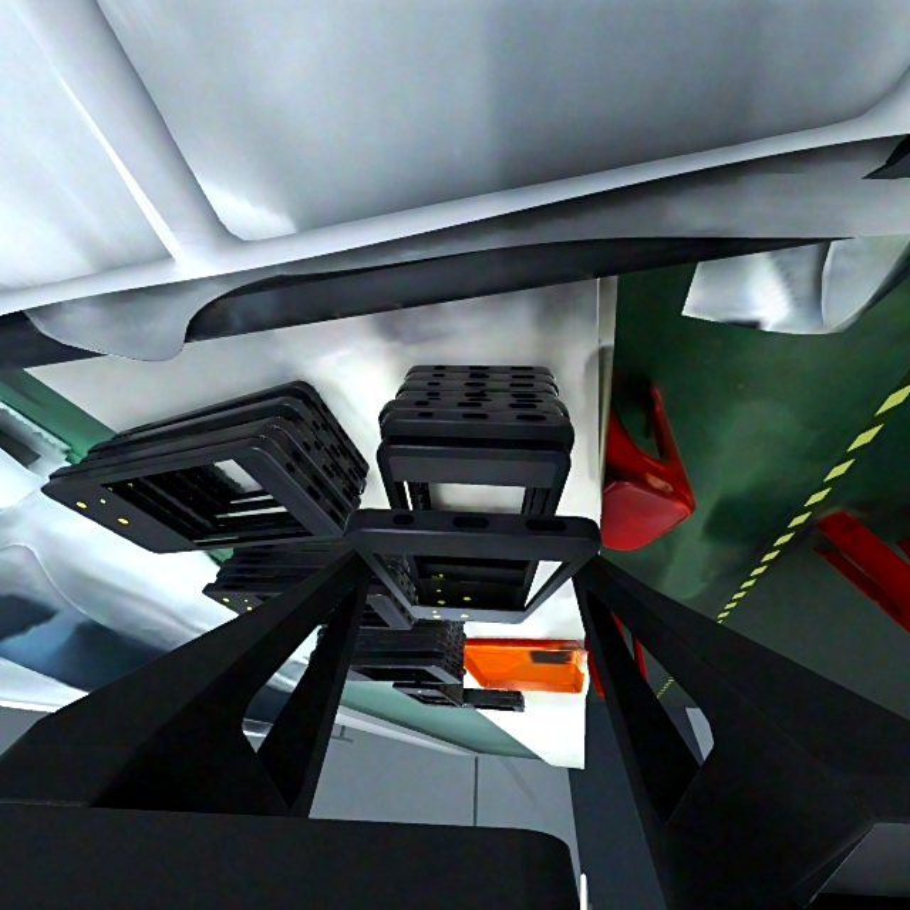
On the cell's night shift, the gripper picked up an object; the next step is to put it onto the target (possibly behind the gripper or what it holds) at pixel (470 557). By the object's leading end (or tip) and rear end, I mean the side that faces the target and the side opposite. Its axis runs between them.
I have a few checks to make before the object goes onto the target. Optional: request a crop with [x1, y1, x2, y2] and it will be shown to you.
[240, 330, 710, 800]
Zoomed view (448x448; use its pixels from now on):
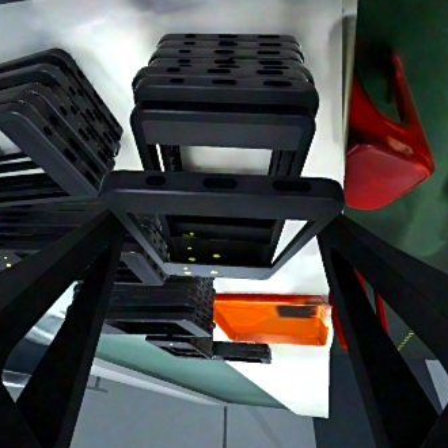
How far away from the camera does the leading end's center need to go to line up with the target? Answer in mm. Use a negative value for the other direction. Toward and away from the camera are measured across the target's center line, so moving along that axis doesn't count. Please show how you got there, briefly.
Leading end at (217, 240), target at (219, 217)
Gap along the axis ≈ 15.9 mm
Pushed straight on, it lands at (219, 212)
Its miss has a component of 4.5 px toward the camera
Scale that way ≈ 0.86 px/mm
Offset = 4.5 / 0.86 = 5.2 mm
Answer: 5.2
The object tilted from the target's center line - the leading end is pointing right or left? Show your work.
Leading end at (217, 240)
10 mm back along its center line: (217, 261)
If it were straight, that would be at (216, 260)
The difference has a component of 0.6 px right
At about 1.99 px/mm, that's 0.6 / 1.99 = 0.3 mm
Its rear end leans asin(0.3 / 10) = 2° that way, so its leading end points left
Answer: Left
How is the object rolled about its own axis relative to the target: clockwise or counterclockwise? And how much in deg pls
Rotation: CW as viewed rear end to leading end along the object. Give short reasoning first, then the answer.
Across its leading end, its midline runs from (147, 236) to (290, 244)
Matched to the target, that would run from (147, 237) to (290, 243)
So it's rolled about 1° clockwise
Answer: Clockwise, 1°
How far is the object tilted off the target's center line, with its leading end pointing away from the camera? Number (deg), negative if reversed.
-10
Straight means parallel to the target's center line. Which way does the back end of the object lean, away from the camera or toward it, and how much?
Away from the camera, 10 degrees.
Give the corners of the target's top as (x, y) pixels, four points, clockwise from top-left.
(123, 109), (322, 116), (269, 273), (170, 265)
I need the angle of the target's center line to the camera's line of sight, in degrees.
62°
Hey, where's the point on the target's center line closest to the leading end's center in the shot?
(217, 244)
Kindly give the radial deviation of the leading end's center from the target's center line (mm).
5.2 mm
